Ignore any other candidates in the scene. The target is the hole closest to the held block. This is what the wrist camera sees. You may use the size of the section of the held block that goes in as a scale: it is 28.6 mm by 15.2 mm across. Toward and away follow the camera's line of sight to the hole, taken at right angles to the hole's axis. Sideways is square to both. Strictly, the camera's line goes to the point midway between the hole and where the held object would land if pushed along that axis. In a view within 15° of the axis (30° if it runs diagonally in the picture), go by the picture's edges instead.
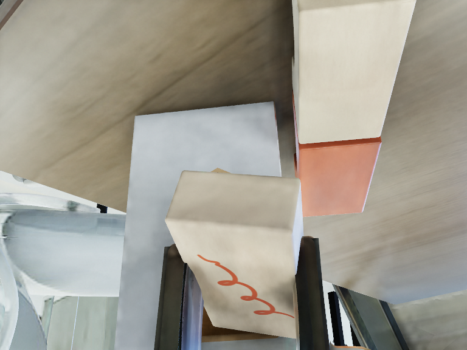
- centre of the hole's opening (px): [219, 307]
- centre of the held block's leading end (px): [260, 310]
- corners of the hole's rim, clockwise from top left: [174, 284], [265, 278], [268, 332], [173, 337]
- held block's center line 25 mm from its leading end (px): [251, 273]
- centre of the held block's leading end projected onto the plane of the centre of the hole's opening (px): [261, 312]
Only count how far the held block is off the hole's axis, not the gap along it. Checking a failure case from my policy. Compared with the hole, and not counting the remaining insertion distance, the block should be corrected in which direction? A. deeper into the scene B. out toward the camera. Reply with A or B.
A
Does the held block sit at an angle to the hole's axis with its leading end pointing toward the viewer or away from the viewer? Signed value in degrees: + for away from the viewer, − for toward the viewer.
-10
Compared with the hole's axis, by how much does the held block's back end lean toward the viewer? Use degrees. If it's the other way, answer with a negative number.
-10
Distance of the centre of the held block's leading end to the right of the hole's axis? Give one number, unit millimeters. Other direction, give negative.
11.3
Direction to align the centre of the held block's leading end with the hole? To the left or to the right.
left
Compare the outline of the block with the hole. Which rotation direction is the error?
Clockwise
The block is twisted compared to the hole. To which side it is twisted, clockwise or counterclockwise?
Clockwise
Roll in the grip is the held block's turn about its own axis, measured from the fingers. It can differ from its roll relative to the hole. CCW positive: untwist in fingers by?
+11°
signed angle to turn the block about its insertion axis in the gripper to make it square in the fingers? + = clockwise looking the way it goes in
-11°
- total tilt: 10°
